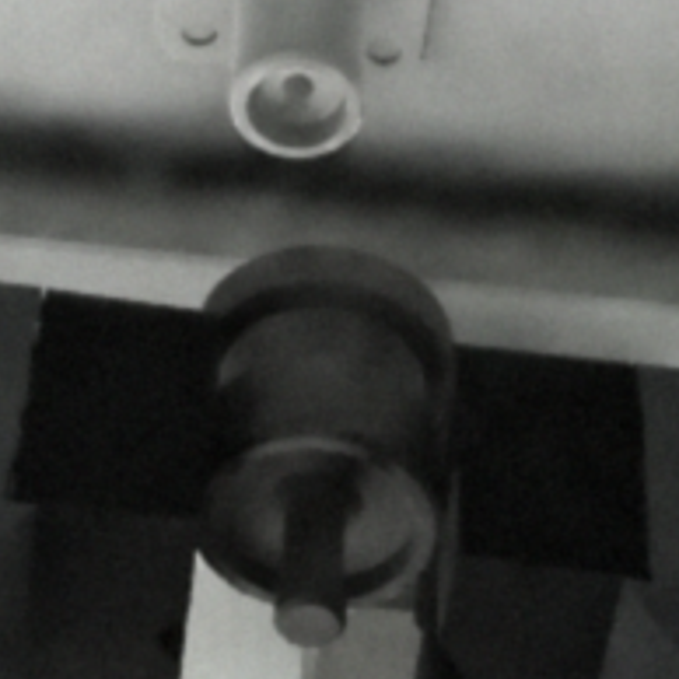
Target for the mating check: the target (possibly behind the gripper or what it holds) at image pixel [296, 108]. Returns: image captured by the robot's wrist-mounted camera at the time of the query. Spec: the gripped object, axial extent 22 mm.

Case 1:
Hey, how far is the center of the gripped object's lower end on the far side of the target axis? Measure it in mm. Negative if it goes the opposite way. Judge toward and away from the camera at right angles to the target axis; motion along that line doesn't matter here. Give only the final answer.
2.7
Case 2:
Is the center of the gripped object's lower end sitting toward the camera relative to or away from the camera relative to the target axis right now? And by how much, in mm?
2.7 mm away
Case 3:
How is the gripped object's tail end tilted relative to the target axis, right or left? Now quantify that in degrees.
1.2° left
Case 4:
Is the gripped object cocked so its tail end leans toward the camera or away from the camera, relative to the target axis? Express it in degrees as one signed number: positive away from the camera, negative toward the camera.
-0.8
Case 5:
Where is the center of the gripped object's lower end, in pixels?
(324, 339)
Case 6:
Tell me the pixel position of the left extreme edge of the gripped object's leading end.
(194, 333)
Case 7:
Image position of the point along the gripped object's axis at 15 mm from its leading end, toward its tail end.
(314, 528)
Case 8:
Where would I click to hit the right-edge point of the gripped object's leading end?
(454, 346)
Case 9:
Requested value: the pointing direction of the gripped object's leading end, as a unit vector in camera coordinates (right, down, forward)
[0.09, -0.54, 0.84]
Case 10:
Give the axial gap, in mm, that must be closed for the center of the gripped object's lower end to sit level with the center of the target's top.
17.8 mm
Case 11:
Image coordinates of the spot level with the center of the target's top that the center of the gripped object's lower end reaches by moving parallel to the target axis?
(327, 144)
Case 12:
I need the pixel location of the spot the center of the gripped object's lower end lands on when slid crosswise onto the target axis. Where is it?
(290, 303)
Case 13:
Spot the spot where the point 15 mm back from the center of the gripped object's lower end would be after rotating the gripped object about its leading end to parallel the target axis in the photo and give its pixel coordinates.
(320, 532)
